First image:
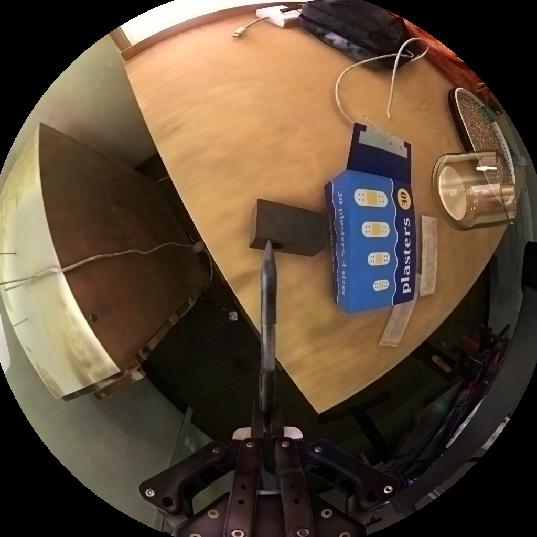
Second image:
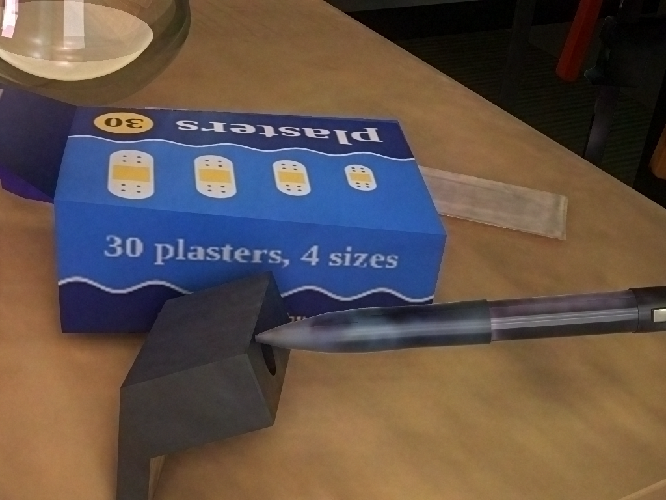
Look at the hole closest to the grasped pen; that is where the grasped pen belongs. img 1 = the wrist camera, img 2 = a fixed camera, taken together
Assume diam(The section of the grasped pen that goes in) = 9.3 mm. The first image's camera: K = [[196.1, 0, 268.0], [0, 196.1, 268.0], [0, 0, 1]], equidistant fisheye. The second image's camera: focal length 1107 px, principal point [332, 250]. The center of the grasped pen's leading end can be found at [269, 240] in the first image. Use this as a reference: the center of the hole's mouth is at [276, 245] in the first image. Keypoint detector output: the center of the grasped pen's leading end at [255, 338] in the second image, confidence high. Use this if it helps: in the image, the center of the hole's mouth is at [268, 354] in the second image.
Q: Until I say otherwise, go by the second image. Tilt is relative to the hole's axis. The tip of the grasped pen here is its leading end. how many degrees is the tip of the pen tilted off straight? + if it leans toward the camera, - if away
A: +11°
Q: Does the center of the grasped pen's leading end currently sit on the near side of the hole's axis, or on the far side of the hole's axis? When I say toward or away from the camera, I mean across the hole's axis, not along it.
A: near side
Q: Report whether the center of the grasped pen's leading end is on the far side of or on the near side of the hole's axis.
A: near side
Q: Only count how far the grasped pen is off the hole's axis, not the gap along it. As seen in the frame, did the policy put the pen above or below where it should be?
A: Above
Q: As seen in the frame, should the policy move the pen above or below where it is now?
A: Below
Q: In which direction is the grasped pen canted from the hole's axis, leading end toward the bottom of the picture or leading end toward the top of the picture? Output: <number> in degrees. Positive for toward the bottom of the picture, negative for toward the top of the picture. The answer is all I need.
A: -11
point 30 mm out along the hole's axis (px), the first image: [276, 291]
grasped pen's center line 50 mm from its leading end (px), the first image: [268, 322]
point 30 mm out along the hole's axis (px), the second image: [396, 319]
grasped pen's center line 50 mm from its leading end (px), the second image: [485, 321]
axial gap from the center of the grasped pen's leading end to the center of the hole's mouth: 0.5 mm
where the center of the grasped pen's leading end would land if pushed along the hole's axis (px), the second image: [253, 339]
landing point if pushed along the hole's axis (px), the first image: [269, 239]
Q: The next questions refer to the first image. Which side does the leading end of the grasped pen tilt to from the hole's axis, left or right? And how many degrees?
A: left, 1°
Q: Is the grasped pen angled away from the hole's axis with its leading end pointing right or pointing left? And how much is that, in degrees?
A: left, 1°
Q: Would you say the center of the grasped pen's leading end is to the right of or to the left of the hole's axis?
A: left
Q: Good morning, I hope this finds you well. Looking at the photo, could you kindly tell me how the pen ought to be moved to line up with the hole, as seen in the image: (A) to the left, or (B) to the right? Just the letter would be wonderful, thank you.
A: B
